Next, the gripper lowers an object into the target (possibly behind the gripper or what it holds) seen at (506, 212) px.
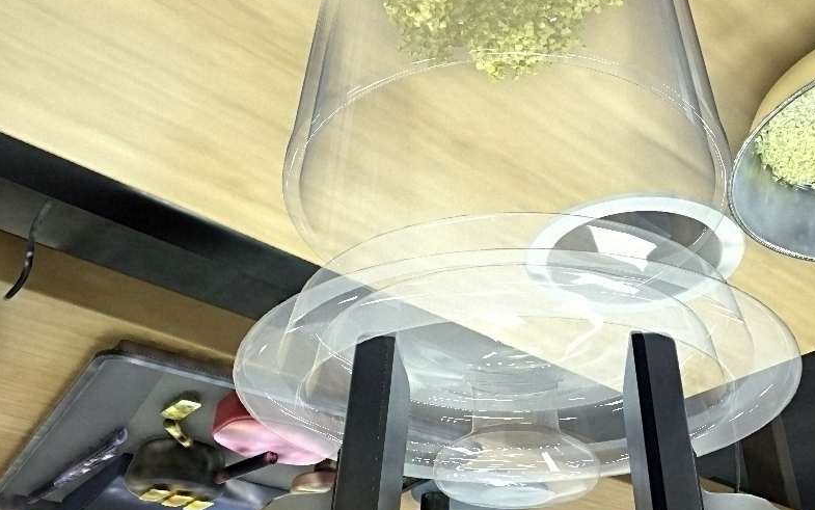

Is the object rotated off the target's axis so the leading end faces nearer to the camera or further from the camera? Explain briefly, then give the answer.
Leading end at (512, 322)
20 mm back along its center line: (515, 435)
If it were straight, that would be at (515, 433)
The difference has a component of 2.1 px further from the camera
At about 2.28 px/mm, that's 2.1 / 2.28 = 0.9 mm
Its tail end leans asin(0.9 / 20) = 3° that way, so its leading end points nearer to the camera
Final answer: Nearer
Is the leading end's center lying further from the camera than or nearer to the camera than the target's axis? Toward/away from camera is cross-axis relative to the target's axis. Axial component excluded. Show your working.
Leading end at (512, 322), target at (506, 212)
Gap along the axis ≈ 24.7 mm
Pushed straight in, it lands at (510, 208)
Its miss has a component of 3.4 px nearer to the camera
Scale that way ≈ 3.01 px/mm
Offset = 3.4 / 3.01 = 1.1 mm
Final answer: Nearer
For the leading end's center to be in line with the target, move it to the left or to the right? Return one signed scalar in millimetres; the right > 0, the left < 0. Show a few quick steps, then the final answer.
Leading end at (512, 322), target at (506, 212)
Gap along the axis ≈ 24.7 mm
Pushed straight in, it lands at (510, 208)
Its miss has a component of 3.7 px to the right
Scale that way ≈ 5.15 px/mm
Offset = 3.7 / 5.15 = 0.7 mm
Final answer: -0.7
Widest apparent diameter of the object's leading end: 434 px
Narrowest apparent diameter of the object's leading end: 192 px
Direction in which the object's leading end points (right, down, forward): [0.00, -0.83, 0.56]
